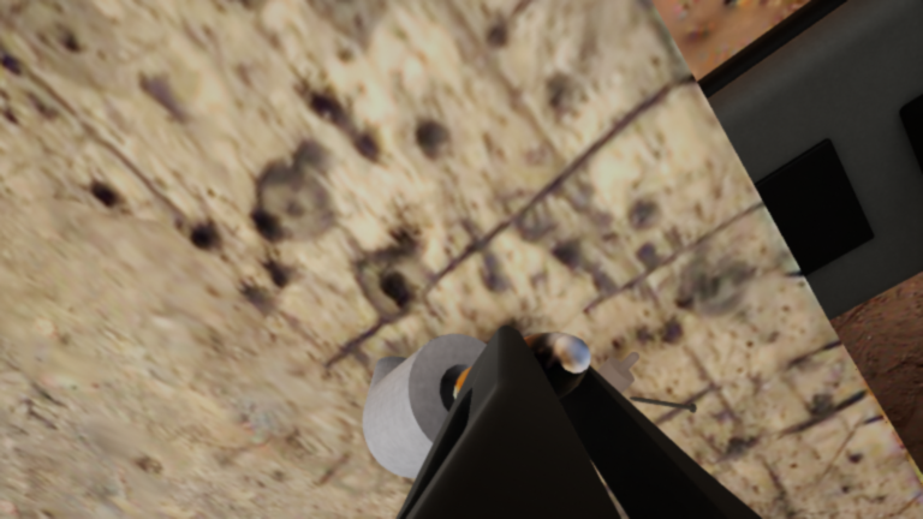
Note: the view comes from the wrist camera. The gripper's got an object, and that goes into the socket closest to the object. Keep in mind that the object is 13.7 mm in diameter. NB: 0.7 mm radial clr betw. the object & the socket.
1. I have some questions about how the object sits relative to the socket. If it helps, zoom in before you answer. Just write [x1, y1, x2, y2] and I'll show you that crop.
[360, 229, 650, 519]
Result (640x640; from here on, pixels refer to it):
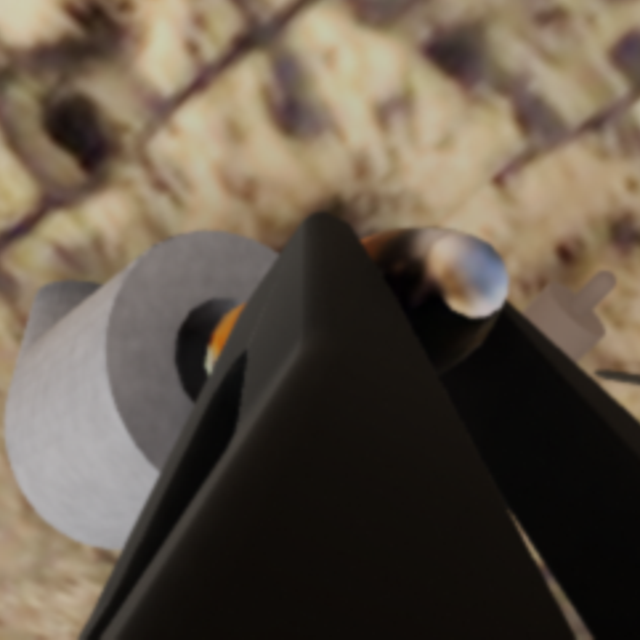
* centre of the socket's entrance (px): x=232, y=360
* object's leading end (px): x=261, y=362
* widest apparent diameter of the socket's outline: 133 px
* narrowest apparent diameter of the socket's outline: 107 px
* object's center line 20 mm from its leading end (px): x=330, y=336
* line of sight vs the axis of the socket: 32°
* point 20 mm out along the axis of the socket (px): x=325, y=309
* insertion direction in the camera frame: [-0.47, 0.47, 0.75]
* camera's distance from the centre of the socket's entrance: 12.7 cm
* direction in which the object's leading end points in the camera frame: [-0.30, 0.37, 0.88]
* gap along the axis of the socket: 5.5 mm
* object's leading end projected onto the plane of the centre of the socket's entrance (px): x=238, y=374
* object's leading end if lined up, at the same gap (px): x=255, y=347

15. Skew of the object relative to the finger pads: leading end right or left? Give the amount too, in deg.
1° right

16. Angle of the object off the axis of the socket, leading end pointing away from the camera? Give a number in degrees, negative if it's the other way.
13

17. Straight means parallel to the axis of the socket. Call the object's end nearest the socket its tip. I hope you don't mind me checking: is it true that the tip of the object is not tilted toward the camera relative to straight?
Yes

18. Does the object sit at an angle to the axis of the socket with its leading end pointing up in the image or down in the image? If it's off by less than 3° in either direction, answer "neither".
neither

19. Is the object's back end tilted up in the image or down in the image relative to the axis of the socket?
down
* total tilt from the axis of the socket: 14°
